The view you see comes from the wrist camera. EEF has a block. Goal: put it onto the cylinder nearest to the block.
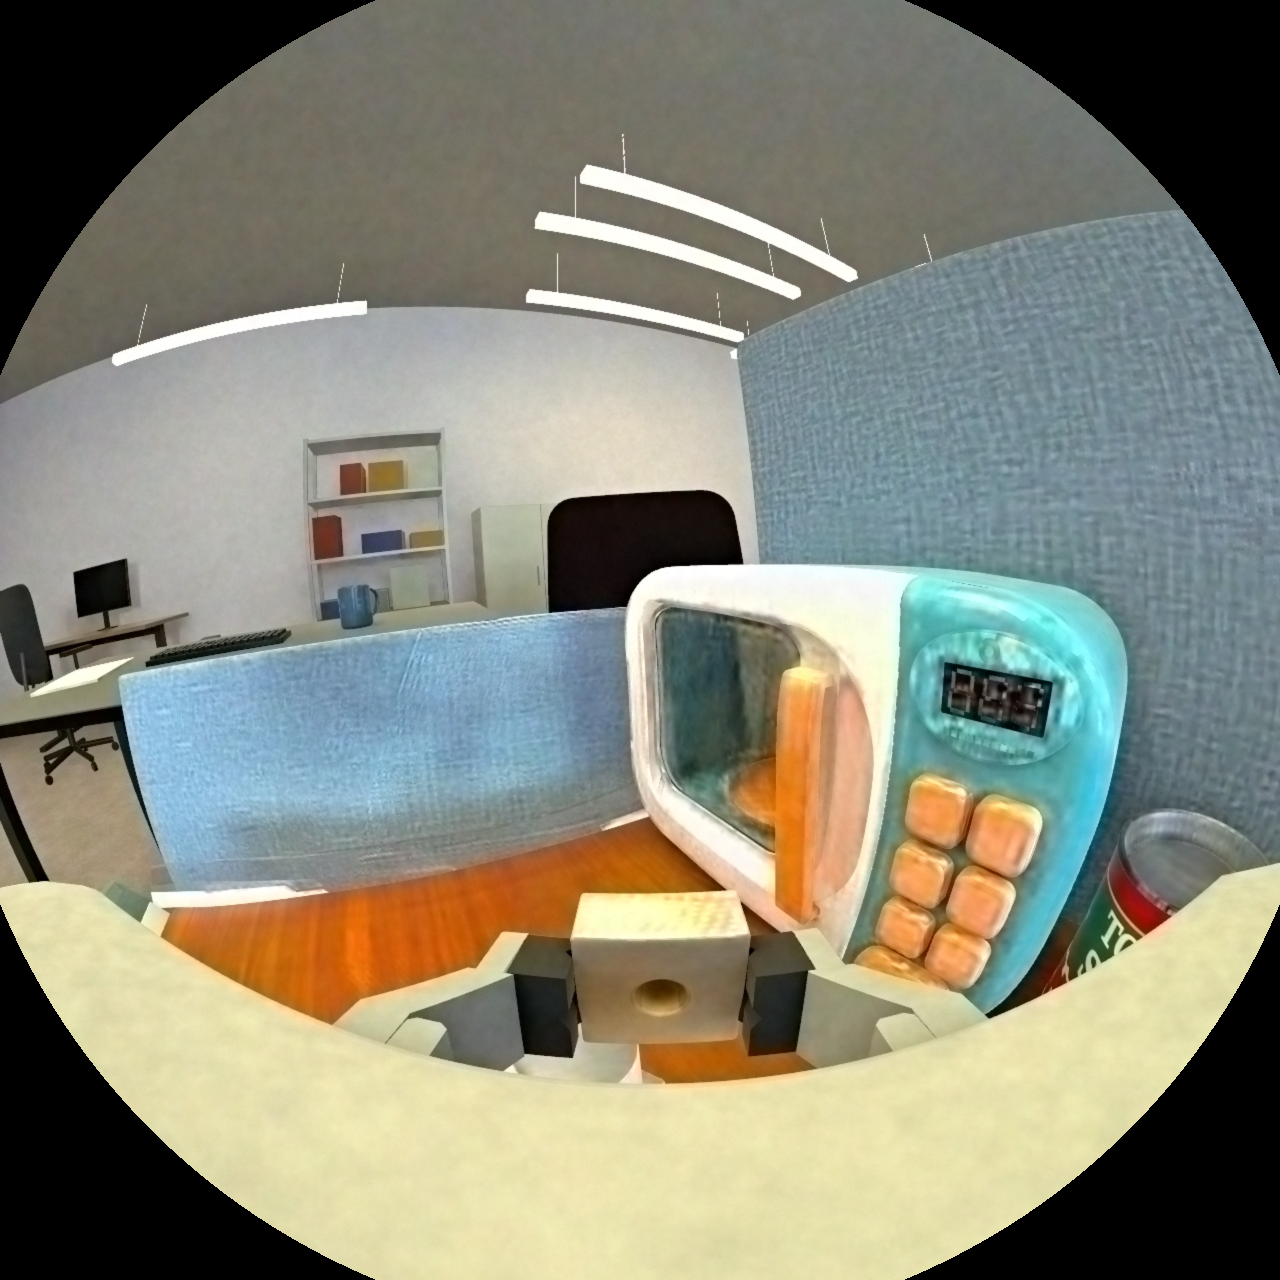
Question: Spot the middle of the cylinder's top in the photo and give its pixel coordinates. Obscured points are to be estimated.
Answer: [573, 1046]
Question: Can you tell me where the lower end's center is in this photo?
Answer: [659, 1019]
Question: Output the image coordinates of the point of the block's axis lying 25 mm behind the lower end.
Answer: [660, 930]
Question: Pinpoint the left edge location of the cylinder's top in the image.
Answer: [509, 1049]
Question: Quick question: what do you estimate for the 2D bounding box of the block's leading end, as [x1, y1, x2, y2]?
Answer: [582, 992, 737, 1043]
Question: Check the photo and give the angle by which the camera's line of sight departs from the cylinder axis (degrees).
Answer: 31.0°
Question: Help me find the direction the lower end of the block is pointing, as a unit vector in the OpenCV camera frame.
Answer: [0.02, 1.00, 0.06]
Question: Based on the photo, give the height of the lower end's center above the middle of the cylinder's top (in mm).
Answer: 14 mm
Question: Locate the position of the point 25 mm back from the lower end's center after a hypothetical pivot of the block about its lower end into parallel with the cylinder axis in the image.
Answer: [656, 944]
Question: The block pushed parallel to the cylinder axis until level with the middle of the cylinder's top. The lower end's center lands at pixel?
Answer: [660, 1049]
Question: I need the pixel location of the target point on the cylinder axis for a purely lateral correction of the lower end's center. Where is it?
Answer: [564, 1015]
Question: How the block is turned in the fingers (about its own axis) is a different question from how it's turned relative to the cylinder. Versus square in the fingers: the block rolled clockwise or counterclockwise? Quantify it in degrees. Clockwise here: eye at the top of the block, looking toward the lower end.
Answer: counterclockwise, 0.9°
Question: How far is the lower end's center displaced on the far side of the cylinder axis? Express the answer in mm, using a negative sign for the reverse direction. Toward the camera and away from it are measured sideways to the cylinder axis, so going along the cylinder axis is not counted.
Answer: -4
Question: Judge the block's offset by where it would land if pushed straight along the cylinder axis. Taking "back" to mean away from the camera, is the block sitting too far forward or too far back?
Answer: too far forward
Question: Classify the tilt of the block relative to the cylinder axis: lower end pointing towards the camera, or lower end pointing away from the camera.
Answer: towards
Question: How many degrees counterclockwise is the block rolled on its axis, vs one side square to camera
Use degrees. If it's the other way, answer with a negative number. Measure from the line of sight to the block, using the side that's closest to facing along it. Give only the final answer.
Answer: 1.1
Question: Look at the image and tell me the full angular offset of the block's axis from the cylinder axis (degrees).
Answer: 8.4°
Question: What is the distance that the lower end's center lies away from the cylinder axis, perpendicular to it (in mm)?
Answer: 19 mm
